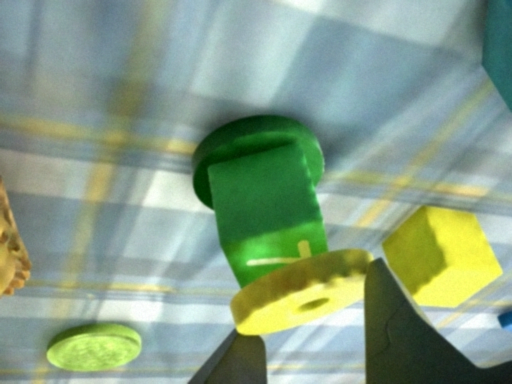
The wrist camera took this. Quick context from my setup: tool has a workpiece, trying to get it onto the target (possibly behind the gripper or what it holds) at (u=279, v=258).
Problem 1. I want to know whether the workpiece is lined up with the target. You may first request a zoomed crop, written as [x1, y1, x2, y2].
[180, 94, 470, 384]
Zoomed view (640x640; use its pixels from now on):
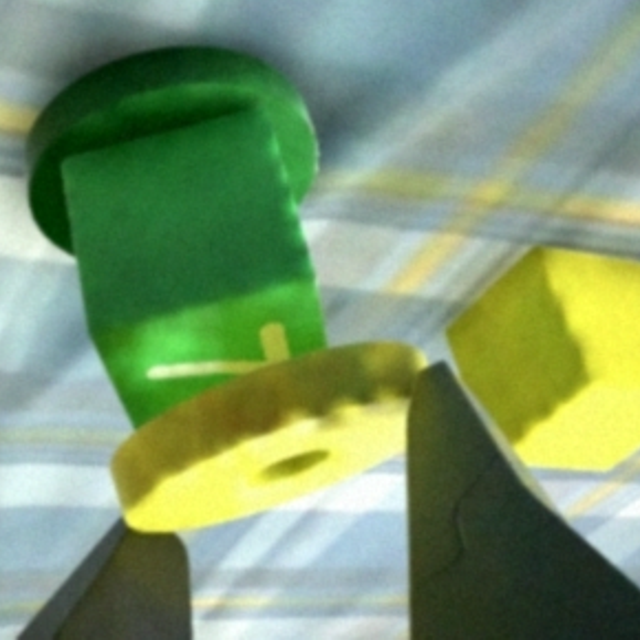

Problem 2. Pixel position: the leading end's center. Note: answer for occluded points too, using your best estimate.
x=266, y=413

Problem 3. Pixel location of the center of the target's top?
x=219, y=363

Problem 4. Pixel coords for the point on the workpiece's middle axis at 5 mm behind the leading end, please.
x=279, y=449

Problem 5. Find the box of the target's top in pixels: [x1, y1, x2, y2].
[85, 277, 337, 438]

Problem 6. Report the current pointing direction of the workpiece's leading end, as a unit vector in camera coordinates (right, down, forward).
[-0.32, -0.86, 0.41]

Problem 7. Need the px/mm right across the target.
7.4

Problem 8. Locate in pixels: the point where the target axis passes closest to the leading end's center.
x=231, y=416

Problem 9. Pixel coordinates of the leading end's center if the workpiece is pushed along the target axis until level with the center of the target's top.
x=253, y=361

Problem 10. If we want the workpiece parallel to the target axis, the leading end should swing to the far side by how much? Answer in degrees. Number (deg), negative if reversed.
12

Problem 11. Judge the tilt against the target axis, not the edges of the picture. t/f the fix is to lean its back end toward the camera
true

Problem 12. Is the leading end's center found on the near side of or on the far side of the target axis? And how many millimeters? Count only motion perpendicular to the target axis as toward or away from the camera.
far side, 2 mm

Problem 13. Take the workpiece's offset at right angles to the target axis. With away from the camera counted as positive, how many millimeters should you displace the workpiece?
-2 mm

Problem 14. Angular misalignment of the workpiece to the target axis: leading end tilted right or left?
left

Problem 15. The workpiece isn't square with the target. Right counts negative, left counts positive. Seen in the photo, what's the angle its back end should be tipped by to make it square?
7°
